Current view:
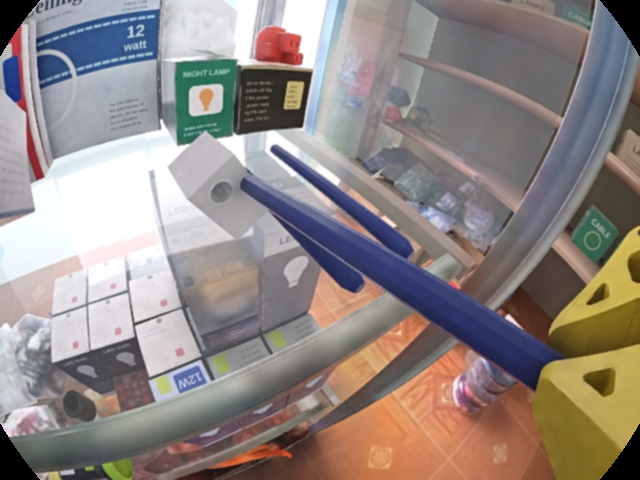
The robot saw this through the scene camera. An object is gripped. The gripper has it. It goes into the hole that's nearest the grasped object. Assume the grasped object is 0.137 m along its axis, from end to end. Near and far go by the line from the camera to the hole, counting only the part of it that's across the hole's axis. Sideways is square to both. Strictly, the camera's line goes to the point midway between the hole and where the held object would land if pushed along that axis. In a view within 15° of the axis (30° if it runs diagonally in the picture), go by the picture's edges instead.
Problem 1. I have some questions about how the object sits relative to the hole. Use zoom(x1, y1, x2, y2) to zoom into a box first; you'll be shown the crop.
zoom(200, 150, 310, 260)
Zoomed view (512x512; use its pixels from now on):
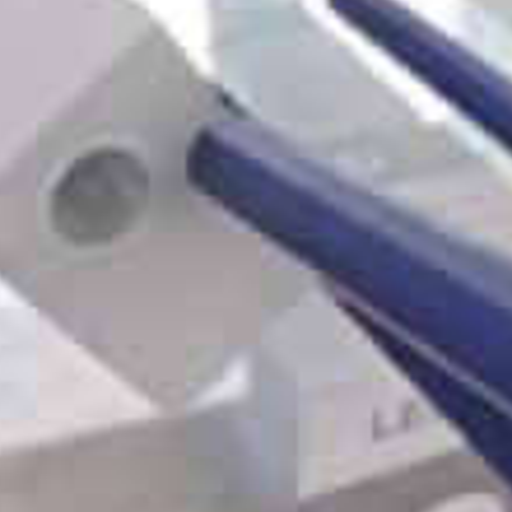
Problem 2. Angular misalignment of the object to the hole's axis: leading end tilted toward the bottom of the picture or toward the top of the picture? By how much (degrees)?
Down, 6°
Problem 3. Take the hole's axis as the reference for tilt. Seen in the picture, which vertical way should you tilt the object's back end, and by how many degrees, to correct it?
Down, 6°
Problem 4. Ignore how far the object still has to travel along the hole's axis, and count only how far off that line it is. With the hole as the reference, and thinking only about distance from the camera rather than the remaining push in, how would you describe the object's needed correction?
Closer to the camera
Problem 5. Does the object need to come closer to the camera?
Yes.
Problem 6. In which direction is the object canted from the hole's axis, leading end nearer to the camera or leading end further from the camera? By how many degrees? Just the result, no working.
Further, 7°
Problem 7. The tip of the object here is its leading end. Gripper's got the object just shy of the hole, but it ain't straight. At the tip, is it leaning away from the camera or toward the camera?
Away
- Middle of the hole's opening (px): x=101, y=197
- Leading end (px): x=226, y=158
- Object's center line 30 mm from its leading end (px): x=447, y=292
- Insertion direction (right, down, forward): [-0.66, -0.58, 0.47]
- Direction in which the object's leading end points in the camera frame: [-0.69, -0.46, 0.56]
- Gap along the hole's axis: 2.0 mm
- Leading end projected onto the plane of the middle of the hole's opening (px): x=215, y=147
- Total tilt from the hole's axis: 9°
